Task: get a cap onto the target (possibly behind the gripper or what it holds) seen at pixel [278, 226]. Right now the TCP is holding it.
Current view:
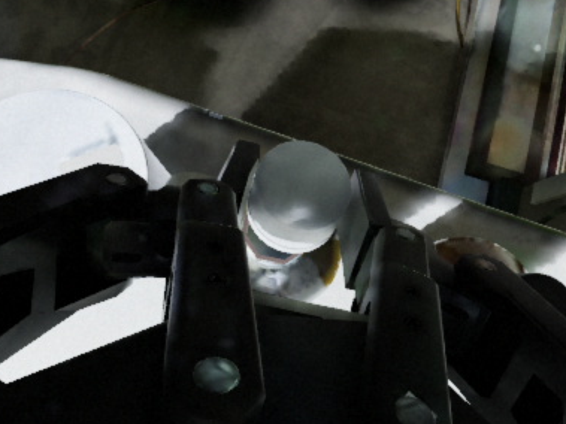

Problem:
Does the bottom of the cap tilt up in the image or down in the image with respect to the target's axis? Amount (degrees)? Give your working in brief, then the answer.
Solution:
Bottom at [293, 209]
20 mm back along its center line: [305, 182]
If it were straight, that would be at [297, 198]
The difference has a component of 16.5 px up in the image
At about 3.33 px/mm, that's 16.5 / 3.33 = 5.0 mm
Its back end leans asin(5.0 / 20) = 14° that way, so its bottom points down in the image
Final answer: Down, 14°

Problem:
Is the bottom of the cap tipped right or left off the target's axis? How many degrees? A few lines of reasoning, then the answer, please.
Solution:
Bottom at [293, 209]
20 mm back along its center line: [305, 182]
If it were straight, that would be at [297, 198]
The difference has a component of 8.1 px right
At about 3.39 px/mm, that's 8.1 / 3.39 = 2.4 mm
Its back end leans asin(2.4 / 20) = 7° that way, so its bottom points left
Final answer: Left, 7°

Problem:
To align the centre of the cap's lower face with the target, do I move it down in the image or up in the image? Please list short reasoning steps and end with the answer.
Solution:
Bottom at [293, 209], target at [278, 226]
Gap along the axis ≈ 6.5 mm
Pushed straight on, it lands at [291, 212]
Its miss has a component of 14.9 px up in the image
Scale that way ≈ 2.88 px/mm
Offset = 14.9 / 2.88 = 5.2 mm
Final answer: Down

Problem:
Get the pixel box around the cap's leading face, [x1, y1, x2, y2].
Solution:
[247, 168, 337, 253]

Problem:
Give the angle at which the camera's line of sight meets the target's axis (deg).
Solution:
7°

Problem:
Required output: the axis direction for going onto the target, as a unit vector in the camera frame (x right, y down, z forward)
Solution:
[-0.11, 0.19, 0.98]

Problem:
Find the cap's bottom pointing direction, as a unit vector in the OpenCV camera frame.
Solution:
[-0.23, 0.42, 0.88]
